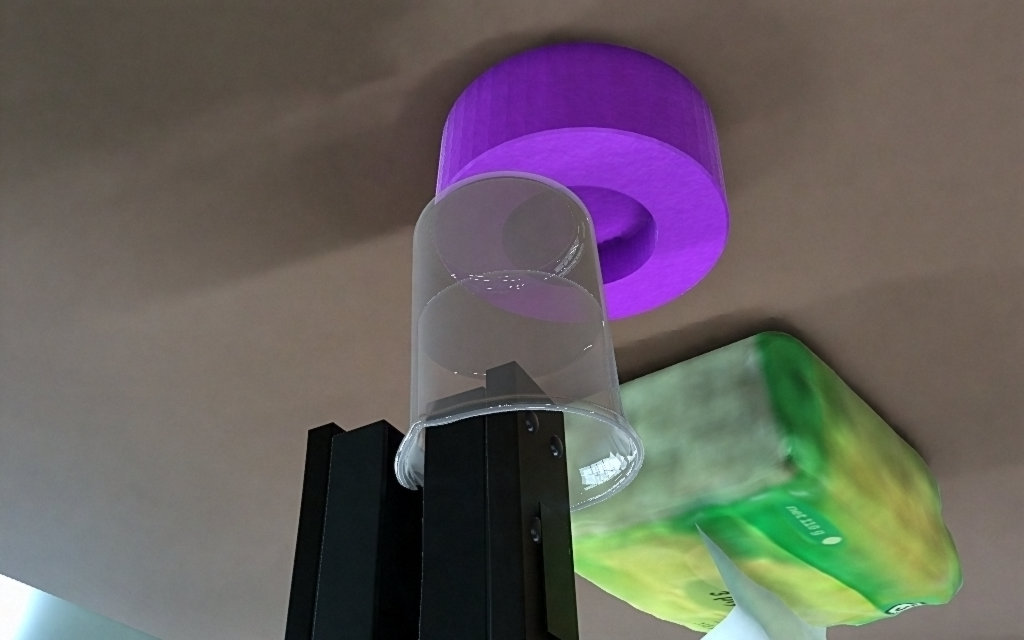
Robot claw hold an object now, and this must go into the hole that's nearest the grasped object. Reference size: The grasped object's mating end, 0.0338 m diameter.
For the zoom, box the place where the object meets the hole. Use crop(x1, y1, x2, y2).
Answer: crop(160, 0, 740, 580)
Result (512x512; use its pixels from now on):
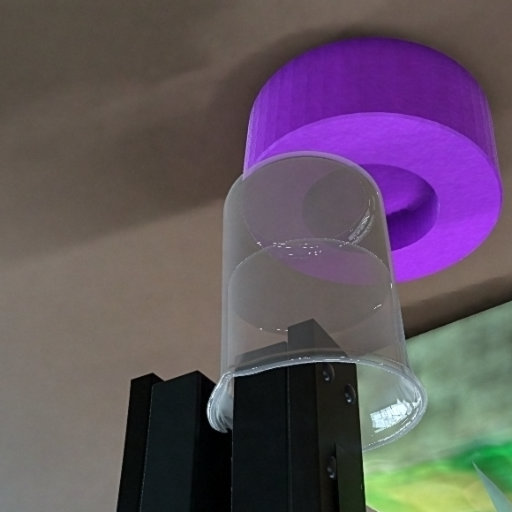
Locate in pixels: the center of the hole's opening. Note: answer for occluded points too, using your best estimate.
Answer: x=370, y=212
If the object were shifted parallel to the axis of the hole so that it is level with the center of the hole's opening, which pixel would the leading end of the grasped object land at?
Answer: x=305, y=143
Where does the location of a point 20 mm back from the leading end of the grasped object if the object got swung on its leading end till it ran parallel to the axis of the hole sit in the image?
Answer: x=299, y=277
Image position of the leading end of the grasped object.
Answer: x=303, y=201
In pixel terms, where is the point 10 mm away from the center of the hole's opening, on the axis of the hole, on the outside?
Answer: x=370, y=243
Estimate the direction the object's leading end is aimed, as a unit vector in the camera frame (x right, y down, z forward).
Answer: [-0.06, -0.80, 0.60]
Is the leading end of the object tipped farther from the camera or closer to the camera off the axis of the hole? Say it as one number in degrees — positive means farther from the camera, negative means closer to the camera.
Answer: 2
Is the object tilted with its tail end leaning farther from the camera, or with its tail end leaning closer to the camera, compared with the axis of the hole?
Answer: closer
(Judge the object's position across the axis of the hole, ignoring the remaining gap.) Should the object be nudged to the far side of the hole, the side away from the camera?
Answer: Yes
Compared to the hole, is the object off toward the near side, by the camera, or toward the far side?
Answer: Toward the near side, 23.9 mm.
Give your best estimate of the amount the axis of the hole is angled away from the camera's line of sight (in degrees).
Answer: 50
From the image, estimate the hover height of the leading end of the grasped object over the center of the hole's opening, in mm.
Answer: 17.5
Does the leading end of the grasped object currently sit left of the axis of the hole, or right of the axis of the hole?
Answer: left
